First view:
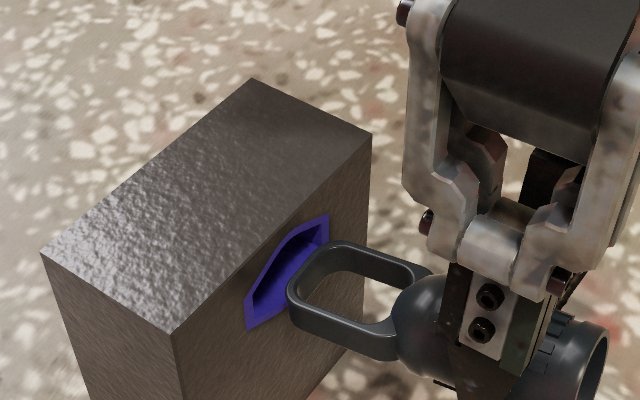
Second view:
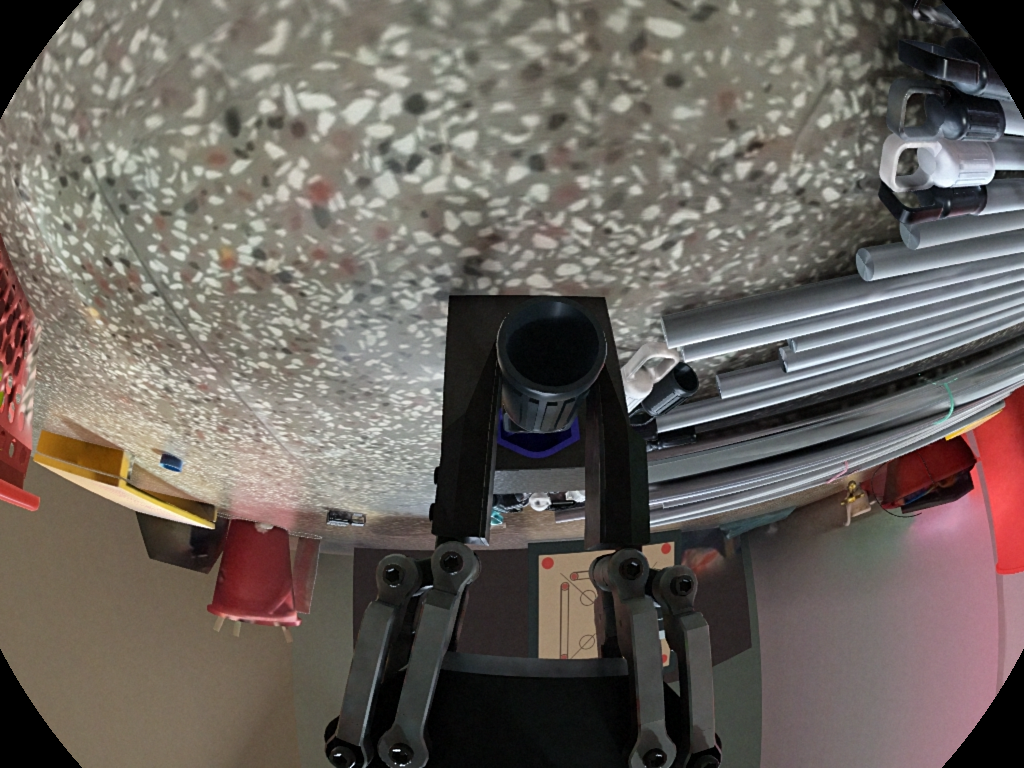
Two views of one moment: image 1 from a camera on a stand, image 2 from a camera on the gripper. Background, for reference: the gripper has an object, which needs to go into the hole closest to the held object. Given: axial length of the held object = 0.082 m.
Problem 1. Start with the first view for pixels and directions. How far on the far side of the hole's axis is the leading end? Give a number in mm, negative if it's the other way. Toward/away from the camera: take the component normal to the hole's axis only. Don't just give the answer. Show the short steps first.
The first view: leading end at (303, 276), hole at (288, 270)
The second view: leading end at (535, 422), hole at (535, 426)
Let g be the gap along the axis, d the offset away from the first view's camera, and s the offset downward in the first view
s ≈ -0.6 mm
In the first view it looks 4.5 mm out along the axis: 0.92 g + 0.4 d = 4.5
In the second view it looks -0.5 mm across the axis (right is positive): -0.77 d + 0.63 s = -0.5
Solving: g = 4.8 mm, d = 0.2 mm
Answer: +0.2
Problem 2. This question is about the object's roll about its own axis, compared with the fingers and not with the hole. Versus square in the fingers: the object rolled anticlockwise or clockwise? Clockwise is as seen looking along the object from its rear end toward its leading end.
anticlockwise
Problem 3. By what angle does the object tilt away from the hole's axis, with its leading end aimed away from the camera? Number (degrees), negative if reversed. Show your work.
If it were straight, the object would be seen about 68° from end-on
It's seen about 62° from end-on
Its rear end leans 68 - 62 = 6° nearer to the camera, so its leading end points further from the camera
Answer: +6
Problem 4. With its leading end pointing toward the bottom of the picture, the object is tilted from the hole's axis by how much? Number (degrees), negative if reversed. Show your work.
Leading end at (303, 276)
50 mm back along its center line: (466, 337)
If it were straight, that would be at (459, 364)
The difference has a component of 27.0 px toward the top of the picture
At about 3.91 px/mm, that's 27.0 / 3.91 = 6.9 mm
Its rear end leans asin(6.9 / 50) = 8° that way, so its leading end points toward the bottom of the picture
Answer: +8
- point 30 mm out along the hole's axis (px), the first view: (377, 320)
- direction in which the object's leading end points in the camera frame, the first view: [-0.84, -0.27, 0.48]
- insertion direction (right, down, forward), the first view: [-0.81, -0.42, 0.40]
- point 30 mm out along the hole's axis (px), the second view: (544, 396)
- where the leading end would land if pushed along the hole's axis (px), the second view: (534, 426)
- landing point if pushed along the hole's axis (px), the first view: (290, 268)
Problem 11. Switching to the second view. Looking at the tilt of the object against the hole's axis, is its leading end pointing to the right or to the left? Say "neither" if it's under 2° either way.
neither
